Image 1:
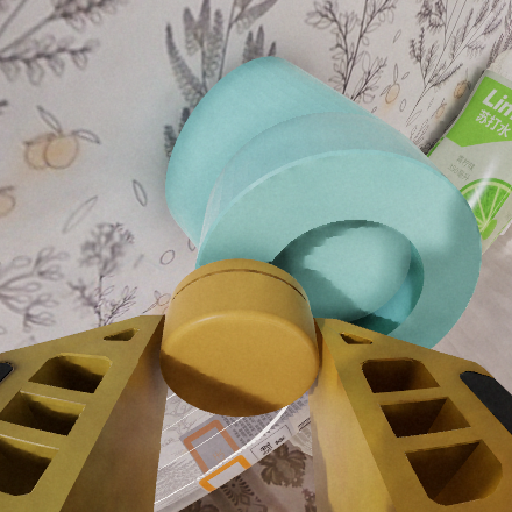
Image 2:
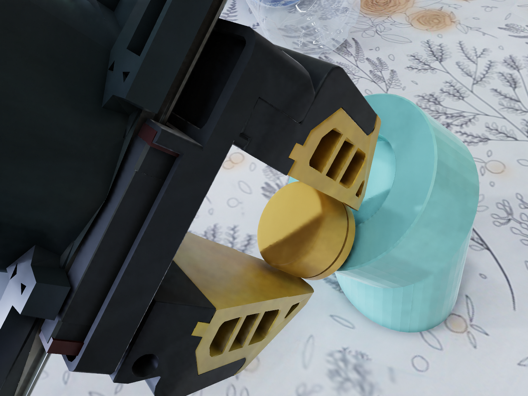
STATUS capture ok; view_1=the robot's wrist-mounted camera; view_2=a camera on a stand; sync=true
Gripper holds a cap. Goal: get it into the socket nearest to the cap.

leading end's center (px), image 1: (239, 315)
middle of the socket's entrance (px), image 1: (344, 292)
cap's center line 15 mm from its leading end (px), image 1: (239, 368)
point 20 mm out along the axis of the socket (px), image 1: (363, 359)
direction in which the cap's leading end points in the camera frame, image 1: [-0.04, -0.40, 0.92]
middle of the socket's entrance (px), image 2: (351, 178)
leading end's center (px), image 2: (320, 237)
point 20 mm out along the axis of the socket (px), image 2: (312, 157)
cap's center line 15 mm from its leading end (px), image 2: (289, 224)
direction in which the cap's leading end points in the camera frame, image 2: [0.71, 0.33, 0.62]
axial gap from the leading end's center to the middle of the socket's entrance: 3.1 mm
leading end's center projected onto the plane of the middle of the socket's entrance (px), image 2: (326, 239)
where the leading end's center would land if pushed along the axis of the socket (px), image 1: (239, 306)
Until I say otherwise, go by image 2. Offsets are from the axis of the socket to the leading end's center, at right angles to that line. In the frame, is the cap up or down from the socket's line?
It's down from the line in the frame.
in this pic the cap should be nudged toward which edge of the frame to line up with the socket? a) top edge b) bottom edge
a
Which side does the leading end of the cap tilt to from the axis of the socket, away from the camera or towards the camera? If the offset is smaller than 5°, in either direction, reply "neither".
neither
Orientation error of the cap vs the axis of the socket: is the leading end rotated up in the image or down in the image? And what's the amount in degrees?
down, 1°
